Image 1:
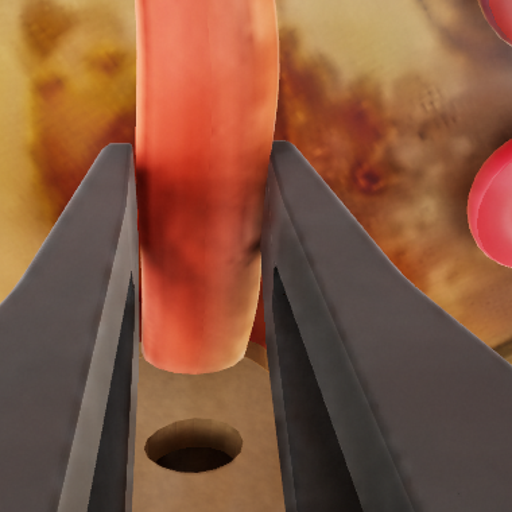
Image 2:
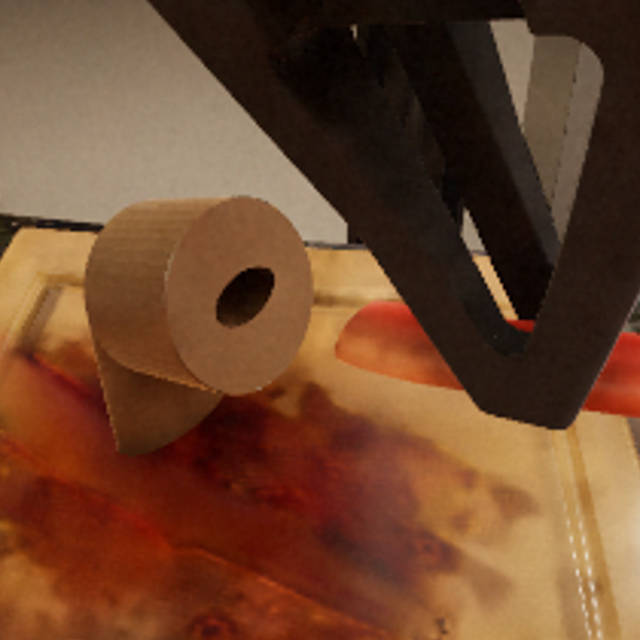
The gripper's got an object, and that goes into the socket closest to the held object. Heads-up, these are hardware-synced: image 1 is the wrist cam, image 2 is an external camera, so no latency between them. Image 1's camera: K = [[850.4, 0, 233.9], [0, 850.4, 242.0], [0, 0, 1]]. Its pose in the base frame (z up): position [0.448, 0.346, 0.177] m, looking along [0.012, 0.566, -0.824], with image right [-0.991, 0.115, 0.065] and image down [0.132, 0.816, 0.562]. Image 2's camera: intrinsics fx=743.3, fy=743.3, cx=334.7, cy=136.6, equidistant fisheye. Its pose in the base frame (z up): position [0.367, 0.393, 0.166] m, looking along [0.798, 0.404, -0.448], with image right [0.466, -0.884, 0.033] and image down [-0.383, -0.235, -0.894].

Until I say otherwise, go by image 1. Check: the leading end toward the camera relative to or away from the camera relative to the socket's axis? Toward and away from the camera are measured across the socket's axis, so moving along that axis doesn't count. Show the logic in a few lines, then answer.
Image 1: leading end at (197, 355), socket at (193, 444)
Image 2: leading end at (354, 331), socket at (246, 296)
Let g be the gap along the axis, d the offset away from image 1's camera, and s the offset to the right in image 1
s ≈ 0.1 mm
In image 1 it looks 13.4 mm out along the axis: 0.33 g + 0.94 d = 13.4
In image 2 it looks 19.3 mm out along the axis: 0.68 g + 0.36 d - 0.64 s = 19.3
Solving: g = 25.7 mm, d = 5.2 mm
Answer: away

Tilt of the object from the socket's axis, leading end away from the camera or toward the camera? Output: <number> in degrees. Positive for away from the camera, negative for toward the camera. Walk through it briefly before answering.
If it were straight, the object would be seen about 25° from end-on
It's seen about 30° from end-on
Its rear end leans 30 - 25 = 5° away from the camera, so its leading end points toward the camera
Answer: -5
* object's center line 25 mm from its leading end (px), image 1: (201, 259)
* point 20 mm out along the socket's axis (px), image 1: (195, 401)
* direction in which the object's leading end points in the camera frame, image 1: [-0.05, 0.60, 0.79]
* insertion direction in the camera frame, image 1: [-0.05, 0.54, 0.84]
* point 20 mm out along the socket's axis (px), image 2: (322, 303)
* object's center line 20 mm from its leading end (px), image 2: (452, 348)
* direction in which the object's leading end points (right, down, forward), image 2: [-0.77, 0.01, 0.63]
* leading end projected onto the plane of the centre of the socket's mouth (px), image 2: (253, 319)
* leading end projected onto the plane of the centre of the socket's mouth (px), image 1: (195, 417)

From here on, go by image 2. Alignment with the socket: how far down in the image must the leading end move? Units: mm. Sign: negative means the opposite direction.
-4.4

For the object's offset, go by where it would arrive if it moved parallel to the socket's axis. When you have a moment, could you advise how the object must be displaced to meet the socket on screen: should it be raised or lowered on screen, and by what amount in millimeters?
Raised, 4.4 mm

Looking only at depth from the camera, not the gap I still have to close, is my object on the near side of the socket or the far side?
It's on the far side.
